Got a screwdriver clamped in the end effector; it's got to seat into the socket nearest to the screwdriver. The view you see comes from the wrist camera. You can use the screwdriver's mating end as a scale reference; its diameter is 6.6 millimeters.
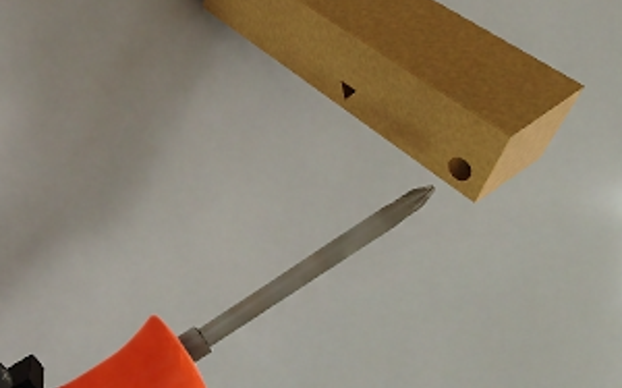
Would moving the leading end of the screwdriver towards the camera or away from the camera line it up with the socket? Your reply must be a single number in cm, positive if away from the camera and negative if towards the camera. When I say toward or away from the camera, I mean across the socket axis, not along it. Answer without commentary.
0.06
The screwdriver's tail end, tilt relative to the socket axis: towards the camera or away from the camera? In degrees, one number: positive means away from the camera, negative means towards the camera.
15.7
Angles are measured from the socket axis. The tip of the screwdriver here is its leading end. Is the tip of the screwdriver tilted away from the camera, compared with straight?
No
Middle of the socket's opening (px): (459, 169)
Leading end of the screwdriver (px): (433, 187)
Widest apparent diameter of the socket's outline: 27 px
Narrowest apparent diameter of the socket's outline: 20 px
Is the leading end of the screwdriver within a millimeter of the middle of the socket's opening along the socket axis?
No
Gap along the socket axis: 1.00 cm
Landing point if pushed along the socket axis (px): (461, 168)
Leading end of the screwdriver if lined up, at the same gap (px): (432, 188)
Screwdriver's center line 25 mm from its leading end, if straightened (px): (363, 235)
